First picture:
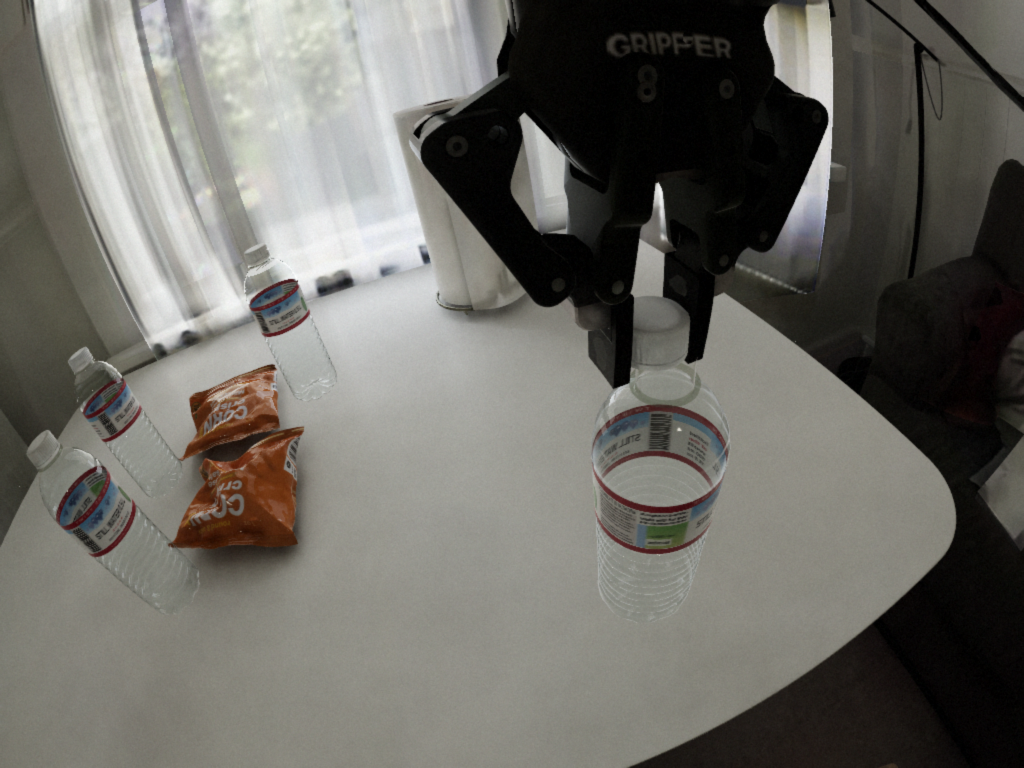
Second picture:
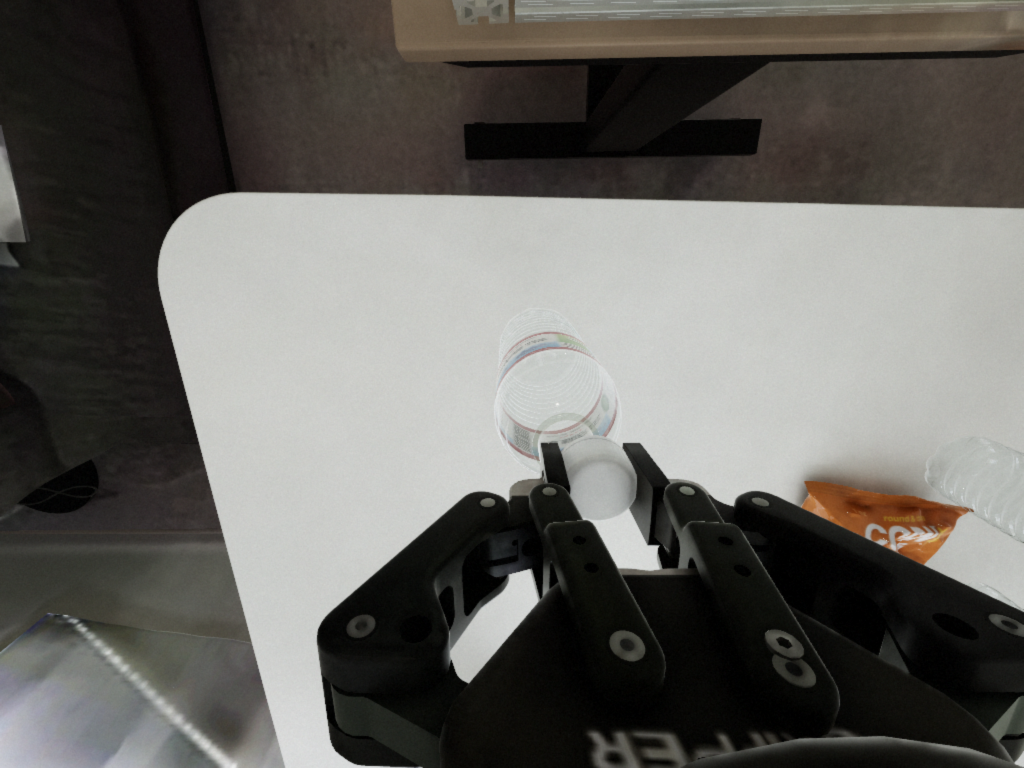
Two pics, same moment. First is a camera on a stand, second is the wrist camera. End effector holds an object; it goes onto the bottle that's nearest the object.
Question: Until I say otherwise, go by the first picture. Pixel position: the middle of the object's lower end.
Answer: (650, 347)

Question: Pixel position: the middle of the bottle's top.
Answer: (665, 380)

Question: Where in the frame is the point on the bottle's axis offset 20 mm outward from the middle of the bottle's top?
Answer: (667, 339)

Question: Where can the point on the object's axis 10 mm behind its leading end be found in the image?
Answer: (651, 324)

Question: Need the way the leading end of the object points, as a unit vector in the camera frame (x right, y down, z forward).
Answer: [0.14, 0.76, 0.64]

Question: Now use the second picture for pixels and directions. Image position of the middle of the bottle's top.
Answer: (566, 445)

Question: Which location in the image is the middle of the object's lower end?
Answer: (591, 468)

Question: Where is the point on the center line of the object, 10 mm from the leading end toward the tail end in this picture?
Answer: (596, 482)

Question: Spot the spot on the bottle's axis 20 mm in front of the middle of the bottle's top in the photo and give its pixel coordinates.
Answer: (573, 470)

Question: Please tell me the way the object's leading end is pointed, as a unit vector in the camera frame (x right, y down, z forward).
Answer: [0.00, -0.29, 0.96]

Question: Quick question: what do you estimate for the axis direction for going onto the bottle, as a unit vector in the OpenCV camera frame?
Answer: [-0.01, -0.33, 0.94]

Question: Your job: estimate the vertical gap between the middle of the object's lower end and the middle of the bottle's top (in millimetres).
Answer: 18.6

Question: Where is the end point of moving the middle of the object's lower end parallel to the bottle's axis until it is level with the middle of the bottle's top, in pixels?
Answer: (583, 446)

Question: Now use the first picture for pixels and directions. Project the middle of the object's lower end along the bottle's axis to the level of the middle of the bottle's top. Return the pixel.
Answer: (649, 385)

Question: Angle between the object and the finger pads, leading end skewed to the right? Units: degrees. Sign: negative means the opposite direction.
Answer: 0

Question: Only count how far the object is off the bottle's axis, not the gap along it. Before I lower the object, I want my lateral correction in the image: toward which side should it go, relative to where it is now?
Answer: The right.

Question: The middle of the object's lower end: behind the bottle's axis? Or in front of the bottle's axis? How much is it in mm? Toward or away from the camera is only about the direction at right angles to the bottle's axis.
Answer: 3.8 mm in front

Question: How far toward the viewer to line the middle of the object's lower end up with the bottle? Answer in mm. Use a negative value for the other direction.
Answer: -3.8

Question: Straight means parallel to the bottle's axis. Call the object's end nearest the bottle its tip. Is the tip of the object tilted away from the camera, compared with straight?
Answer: Yes

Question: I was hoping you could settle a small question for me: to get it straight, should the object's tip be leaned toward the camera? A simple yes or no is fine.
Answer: Yes
